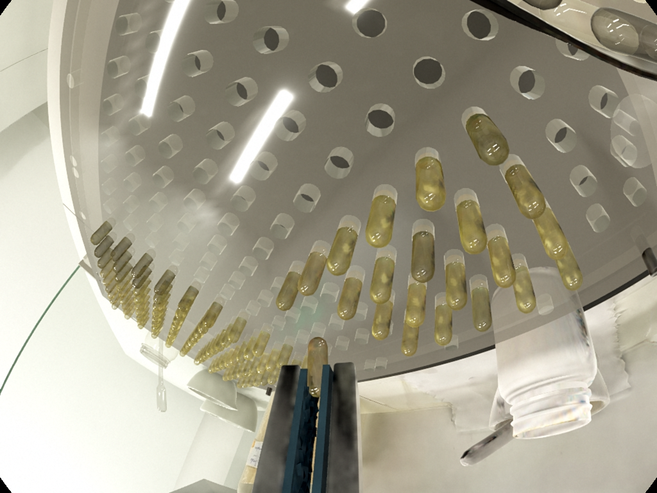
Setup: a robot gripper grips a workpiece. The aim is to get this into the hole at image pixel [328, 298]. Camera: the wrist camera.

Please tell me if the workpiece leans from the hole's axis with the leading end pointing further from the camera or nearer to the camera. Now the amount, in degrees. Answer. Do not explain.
Further, 3 deg
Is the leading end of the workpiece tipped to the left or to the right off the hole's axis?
Left
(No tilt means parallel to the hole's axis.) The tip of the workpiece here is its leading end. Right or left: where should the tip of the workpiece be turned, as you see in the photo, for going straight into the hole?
right
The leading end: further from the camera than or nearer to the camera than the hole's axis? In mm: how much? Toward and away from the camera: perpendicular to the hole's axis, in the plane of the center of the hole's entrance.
Nearer, 8.4 mm
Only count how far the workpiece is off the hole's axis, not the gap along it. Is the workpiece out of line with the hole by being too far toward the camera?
Yes
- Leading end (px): (317, 337)
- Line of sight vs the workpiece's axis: 64 deg
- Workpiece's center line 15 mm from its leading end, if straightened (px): (304, 380)
